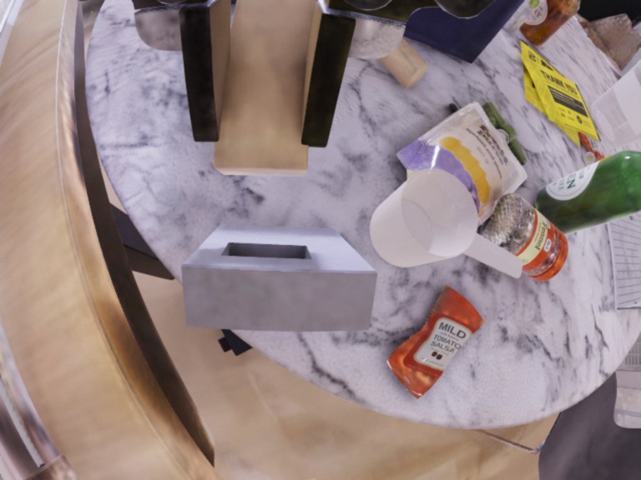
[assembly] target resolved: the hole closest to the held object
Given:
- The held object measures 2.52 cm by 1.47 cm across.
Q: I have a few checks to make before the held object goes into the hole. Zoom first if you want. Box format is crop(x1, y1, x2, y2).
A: crop(100, 0, 490, 390)
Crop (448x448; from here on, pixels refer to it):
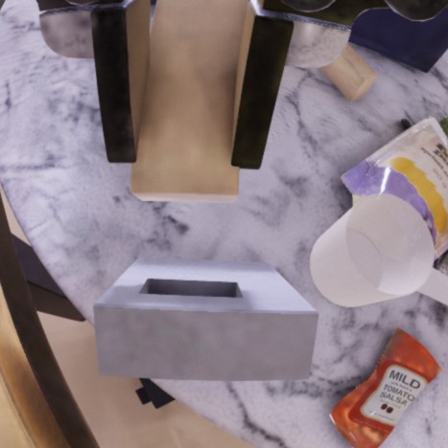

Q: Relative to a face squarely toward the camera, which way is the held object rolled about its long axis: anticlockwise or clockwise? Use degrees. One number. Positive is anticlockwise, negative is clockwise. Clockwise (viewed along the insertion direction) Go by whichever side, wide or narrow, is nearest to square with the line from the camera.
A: -4.5

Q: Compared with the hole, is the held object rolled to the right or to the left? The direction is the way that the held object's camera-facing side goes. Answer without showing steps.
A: Left

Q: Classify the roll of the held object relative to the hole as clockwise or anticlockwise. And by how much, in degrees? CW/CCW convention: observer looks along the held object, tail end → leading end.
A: 1.7° clockwise

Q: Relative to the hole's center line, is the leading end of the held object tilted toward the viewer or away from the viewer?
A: Toward

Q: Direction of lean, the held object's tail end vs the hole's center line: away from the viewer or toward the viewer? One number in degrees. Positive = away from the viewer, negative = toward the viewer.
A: 8.8

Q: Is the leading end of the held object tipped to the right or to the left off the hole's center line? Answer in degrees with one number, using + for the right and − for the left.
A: 0.8

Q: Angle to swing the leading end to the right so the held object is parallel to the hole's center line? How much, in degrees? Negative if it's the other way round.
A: -0.8

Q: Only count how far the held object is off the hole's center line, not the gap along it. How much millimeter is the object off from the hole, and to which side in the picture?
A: 2.7 mm to the left

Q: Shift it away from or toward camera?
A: Away

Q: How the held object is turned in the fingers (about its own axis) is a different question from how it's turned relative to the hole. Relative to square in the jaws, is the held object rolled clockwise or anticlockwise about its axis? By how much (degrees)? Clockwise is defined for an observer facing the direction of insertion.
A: 1.3° clockwise
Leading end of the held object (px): (185, 198)
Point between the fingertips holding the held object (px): (187, 144)
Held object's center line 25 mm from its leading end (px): (191, 105)
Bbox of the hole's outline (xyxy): [138, 278, 243, 297]
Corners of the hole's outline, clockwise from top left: (147, 278), (237, 282), (243, 297), (138, 293)
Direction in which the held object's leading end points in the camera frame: [-0.04, 1.00, 0.08]
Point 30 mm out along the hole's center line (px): (197, 172)
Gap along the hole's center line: 23.4 mm
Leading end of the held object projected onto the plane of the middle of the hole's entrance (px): (181, 289)
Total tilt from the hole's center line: 8.8°
